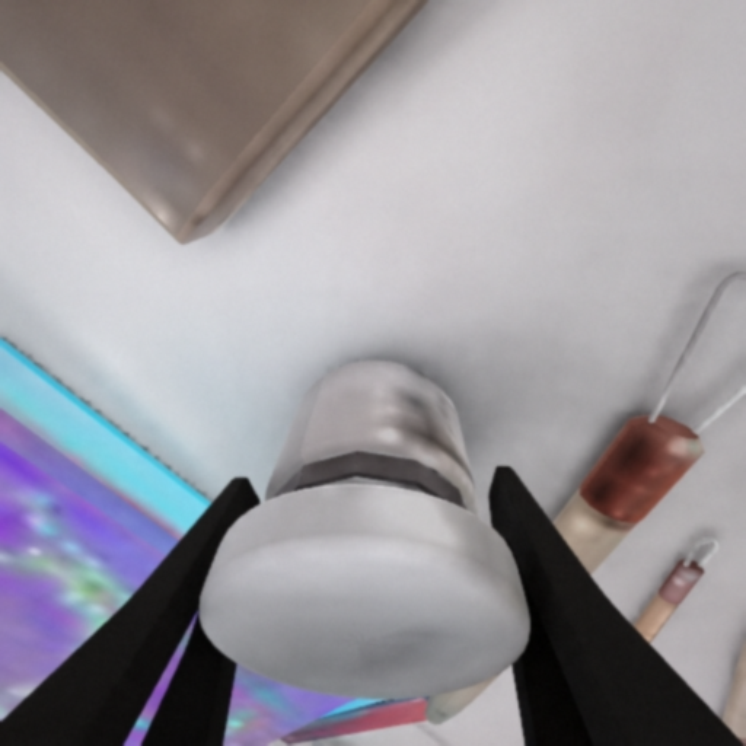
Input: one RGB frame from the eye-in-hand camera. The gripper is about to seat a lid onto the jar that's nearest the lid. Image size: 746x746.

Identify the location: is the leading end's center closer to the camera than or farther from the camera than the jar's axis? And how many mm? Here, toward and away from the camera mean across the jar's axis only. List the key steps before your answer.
Leading end at (365,582), jar at (368,551)
Gap along the axis ≈ 14.9 mm
Pushed straight on, it lands at (369,523)
Its miss has a component of 28.8 px closer to the camera
Scale that way ≈ 2.65 px/mm
Offset = 28.8 / 2.65 = 10.9 mm
Answer: Closer, 10.9 mm
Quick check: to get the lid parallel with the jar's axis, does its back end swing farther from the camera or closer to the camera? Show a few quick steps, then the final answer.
If it were straight, the lid would be seen about 58° from end-on
It's seen about 62° from end-on
Its back end leans 62 - 58 = 4° farther from the camera, so its leading end points closer to the camera
Answer: Closer
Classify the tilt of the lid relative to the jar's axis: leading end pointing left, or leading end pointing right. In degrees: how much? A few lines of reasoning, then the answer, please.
Leading end at (365,582)
10 mm back along its center line: (362,637)
If it were straight, that would be at (362,635)
The difference has a component of 0.5 px right
At about 5.41 px/mm, that's 0.5 / 5.41 = 0.1 mm
Its back end leans asin(0.1 / 10) = 1° that way, so its leading end points left
Answer: Left, 1°
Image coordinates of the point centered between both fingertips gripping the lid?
(369,484)
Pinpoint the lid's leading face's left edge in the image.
(220,572)
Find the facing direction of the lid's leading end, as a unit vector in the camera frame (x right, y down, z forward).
[0.04, -0.55, 0.83]
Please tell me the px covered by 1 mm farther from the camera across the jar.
2.5
